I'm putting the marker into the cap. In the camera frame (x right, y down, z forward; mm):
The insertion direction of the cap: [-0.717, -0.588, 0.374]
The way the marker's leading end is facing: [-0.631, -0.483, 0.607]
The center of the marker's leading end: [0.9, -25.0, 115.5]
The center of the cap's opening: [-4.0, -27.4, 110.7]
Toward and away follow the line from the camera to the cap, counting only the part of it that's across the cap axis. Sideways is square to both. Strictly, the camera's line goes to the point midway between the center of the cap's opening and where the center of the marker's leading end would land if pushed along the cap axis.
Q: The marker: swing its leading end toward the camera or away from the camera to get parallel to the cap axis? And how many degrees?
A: Toward, 14.8 deg
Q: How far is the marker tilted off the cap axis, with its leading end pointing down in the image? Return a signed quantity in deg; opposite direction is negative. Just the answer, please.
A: 4.4
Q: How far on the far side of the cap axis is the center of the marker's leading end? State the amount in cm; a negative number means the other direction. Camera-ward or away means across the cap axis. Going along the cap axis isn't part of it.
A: 0.65
